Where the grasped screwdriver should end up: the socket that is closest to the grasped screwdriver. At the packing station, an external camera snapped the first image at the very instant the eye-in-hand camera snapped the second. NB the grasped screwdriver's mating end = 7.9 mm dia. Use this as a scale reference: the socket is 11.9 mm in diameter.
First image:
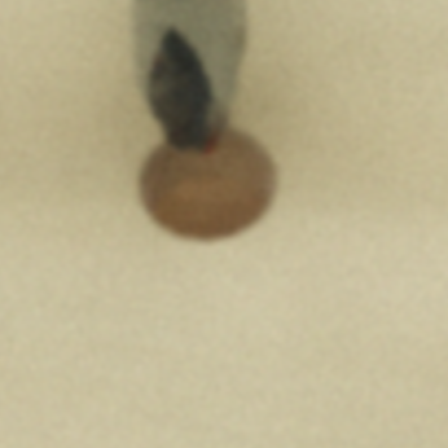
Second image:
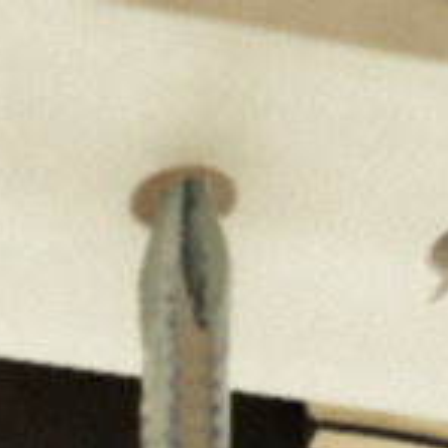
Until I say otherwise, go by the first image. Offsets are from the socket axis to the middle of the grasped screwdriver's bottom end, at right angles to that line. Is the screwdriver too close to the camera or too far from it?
Too far
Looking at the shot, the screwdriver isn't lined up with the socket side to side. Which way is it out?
Left
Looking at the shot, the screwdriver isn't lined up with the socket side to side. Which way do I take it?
Right
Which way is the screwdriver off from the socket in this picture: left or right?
left
